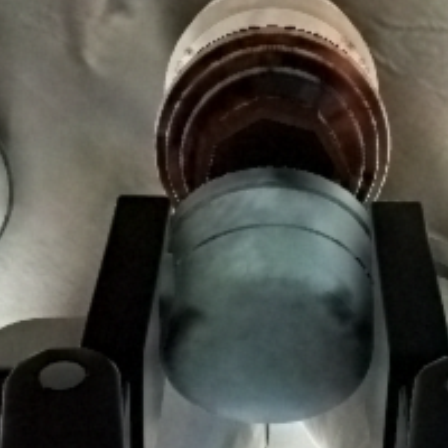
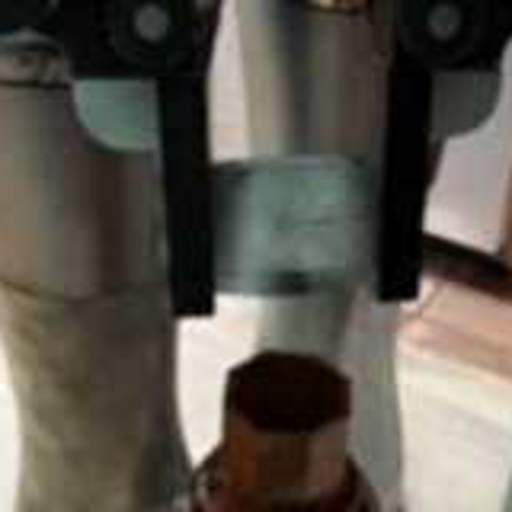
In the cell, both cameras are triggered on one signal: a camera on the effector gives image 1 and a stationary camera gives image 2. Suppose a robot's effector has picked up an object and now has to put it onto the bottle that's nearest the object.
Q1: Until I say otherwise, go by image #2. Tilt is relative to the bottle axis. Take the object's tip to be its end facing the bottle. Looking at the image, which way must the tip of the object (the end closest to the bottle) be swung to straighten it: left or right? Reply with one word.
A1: left
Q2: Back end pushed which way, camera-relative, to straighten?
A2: Toward the camera.
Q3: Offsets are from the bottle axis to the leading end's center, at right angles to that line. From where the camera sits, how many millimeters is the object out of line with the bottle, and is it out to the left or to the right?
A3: 0.9 mm, to the left
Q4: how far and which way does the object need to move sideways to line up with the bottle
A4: 0.9 mm right
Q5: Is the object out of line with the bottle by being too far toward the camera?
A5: No
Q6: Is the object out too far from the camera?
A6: Yes
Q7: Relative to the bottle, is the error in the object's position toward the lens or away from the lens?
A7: Away from the lens
